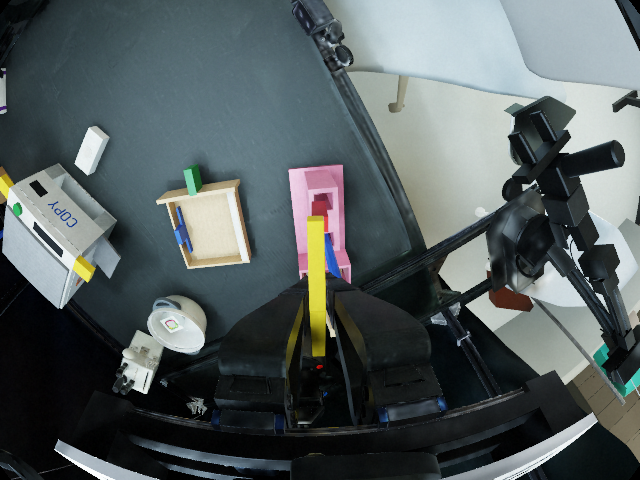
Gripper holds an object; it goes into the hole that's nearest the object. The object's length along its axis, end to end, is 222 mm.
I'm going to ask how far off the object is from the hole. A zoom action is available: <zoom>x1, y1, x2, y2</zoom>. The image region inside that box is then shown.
<zoom>260, 140, 360, 240</zoom>
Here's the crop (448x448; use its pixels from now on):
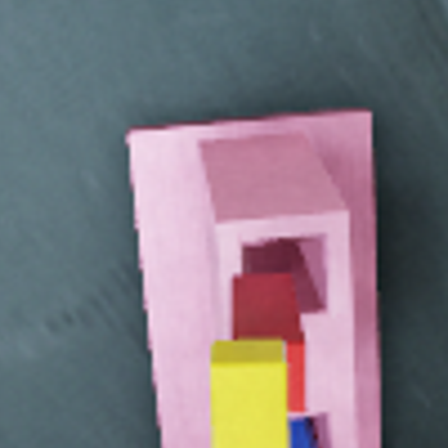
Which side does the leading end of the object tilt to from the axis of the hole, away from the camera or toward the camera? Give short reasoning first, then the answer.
If it were straight, the object would be seen about 23° from end-on
It's seen about 15° from end-on
Its back end leans 23 - 15 = 8° toward the camera, so its leading end points away from the camera
Answer: Away
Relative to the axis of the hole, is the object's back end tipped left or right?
Left
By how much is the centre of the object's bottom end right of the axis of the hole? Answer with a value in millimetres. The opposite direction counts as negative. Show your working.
Leading end at [261, 303], hole at [286, 279]
Gap along the axis ≈ 15.1 mm
Pushed straight in, it lands at [255, 281]
Its miss has a component of 30.0 px left
Scale that way ≈ 3.89 px/mm
Offset = 30.0 / 3.89 = 7.7 mm
Answer: -7.7
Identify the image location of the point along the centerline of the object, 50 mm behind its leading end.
[267, 364]
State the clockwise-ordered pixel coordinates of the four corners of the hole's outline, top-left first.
[241, 243], [326, 235], [330, 314], [247, 322]
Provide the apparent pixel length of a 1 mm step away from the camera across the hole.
3.6
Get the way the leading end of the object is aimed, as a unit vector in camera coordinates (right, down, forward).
[-0.03, -0.37, 0.93]
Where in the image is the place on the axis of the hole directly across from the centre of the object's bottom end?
[293, 301]
